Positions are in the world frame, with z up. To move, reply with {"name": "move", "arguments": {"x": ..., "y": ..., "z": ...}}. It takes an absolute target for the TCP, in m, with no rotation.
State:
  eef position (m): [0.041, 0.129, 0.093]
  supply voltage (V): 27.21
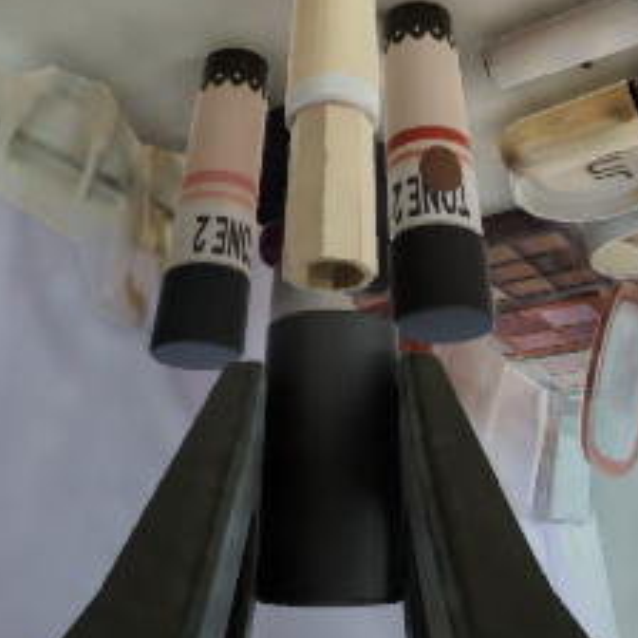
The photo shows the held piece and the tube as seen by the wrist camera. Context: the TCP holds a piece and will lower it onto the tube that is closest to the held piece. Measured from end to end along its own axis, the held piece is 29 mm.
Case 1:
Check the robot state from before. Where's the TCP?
[0.041, 0.129, 0.093]

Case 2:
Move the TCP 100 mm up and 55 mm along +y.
{"name": "move", "arguments": {"x": 0.041, "y": 0.184, "z": 0.193}}
